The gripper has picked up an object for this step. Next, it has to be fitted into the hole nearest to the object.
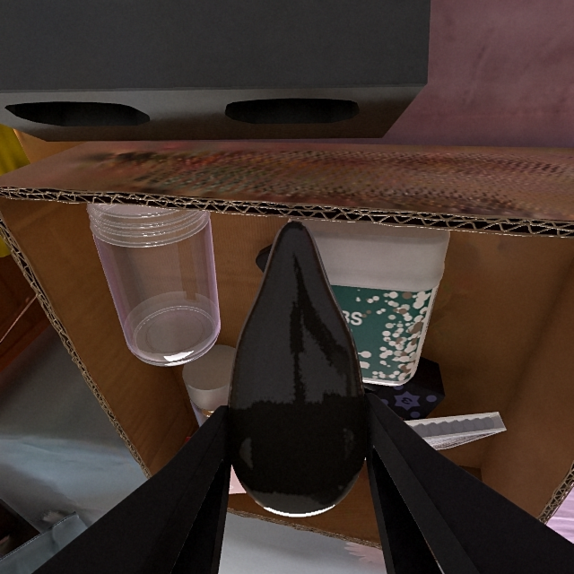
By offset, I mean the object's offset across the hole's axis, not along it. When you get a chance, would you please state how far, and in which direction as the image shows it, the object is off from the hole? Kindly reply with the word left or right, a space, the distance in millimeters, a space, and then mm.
right 0.7 mm

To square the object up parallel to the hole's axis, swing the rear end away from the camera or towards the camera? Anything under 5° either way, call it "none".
Away

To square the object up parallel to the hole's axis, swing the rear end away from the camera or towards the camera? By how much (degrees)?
11° away

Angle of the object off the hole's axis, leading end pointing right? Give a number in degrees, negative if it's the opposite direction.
-1

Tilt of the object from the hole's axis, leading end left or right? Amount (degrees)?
1° left
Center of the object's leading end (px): [294, 221]
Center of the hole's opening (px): [291, 112]
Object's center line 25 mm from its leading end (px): [295, 301]
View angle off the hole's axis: 72°
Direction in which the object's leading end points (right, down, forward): [-0.01, -1.00, 0.07]

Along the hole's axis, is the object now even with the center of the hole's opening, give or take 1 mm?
No
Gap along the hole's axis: 32.9 mm
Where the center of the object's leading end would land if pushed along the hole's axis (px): [294, 109]
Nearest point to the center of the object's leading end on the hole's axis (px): [292, 221]
